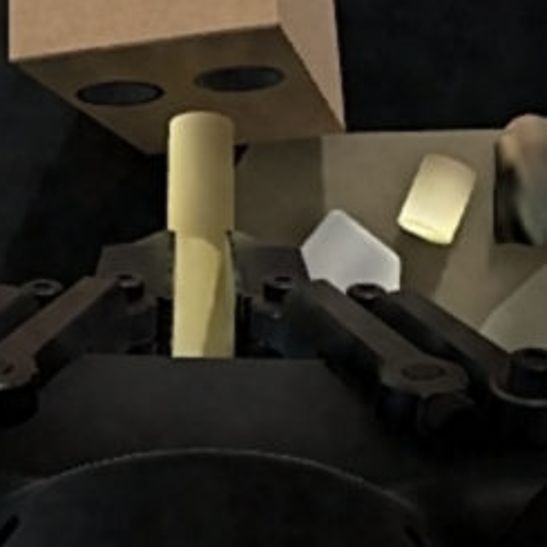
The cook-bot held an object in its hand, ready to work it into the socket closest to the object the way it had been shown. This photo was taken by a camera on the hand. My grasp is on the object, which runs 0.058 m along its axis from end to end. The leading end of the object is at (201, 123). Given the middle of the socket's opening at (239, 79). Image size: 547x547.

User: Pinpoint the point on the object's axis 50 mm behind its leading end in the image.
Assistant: (198, 348)
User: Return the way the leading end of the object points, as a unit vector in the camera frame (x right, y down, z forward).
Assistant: [0.04, -0.91, 0.40]
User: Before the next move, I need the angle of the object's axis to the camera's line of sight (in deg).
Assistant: 68°
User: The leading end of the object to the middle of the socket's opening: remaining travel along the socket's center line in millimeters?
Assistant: 9.6 mm
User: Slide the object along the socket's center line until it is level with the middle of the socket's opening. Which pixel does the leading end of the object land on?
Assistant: (199, 82)
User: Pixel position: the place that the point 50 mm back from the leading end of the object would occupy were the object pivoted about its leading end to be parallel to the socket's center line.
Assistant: (211, 351)
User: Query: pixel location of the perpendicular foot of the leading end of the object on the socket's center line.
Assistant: (241, 121)
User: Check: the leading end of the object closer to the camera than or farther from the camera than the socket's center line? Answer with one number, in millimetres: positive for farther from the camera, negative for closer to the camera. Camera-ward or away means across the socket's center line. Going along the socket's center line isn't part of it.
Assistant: +0.2
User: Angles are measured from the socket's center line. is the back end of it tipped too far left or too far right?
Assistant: left
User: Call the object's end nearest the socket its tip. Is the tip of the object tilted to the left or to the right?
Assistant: The tip is tilted to the right.
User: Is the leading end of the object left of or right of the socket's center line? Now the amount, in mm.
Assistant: Left, 8.9 mm
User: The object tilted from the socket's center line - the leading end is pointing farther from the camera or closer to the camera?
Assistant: Farther
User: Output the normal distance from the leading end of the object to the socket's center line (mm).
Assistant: 8.9 mm
